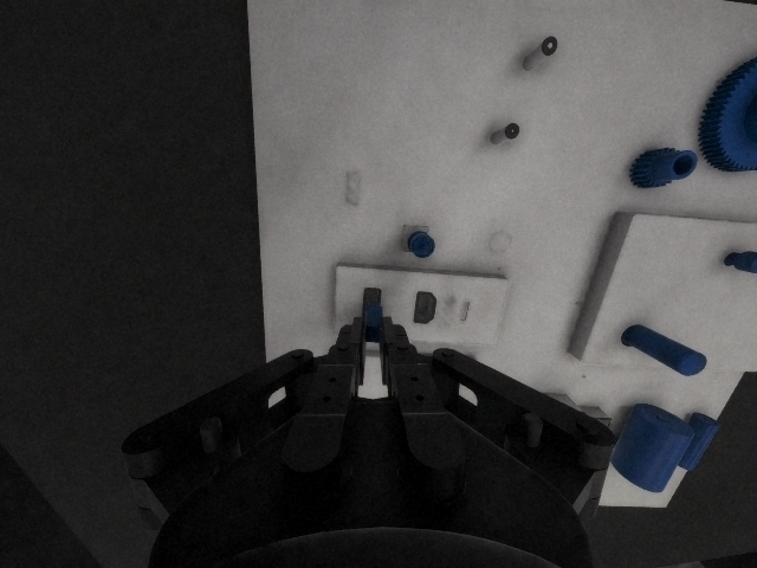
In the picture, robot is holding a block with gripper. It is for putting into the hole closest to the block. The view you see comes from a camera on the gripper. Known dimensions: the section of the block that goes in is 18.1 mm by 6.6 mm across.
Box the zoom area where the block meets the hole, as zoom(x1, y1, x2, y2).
zoom(310, 260, 430, 380)
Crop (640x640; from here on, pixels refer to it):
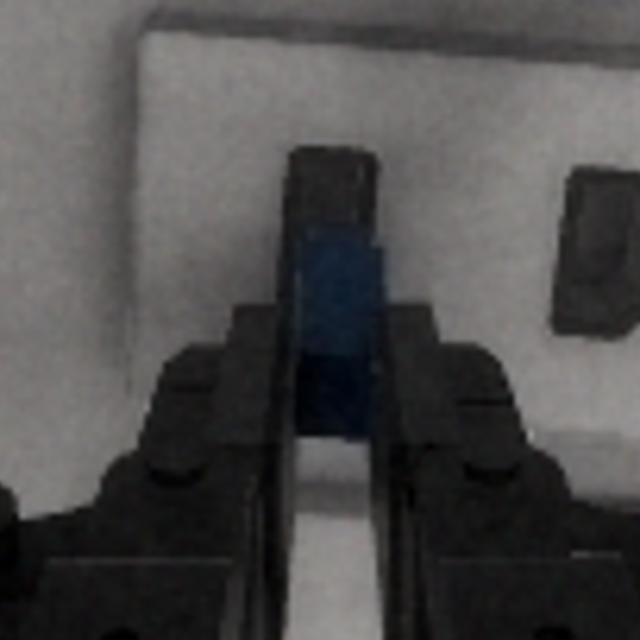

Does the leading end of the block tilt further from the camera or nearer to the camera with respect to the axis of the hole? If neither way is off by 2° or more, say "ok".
ok

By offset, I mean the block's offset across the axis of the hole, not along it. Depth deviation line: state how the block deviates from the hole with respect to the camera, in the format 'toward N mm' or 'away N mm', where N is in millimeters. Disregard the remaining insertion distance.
away 3 mm

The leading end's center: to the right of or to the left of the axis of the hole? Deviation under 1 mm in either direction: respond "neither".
neither
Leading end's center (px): x=330, y=290
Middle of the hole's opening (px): x=327, y=237
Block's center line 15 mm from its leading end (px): x=333, y=345
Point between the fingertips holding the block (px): x=333, y=410
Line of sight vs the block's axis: 24.0°
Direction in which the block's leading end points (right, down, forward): [-0.05, -0.30, 0.95]
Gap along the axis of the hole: 9 mm
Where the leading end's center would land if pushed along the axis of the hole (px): x=330, y=260
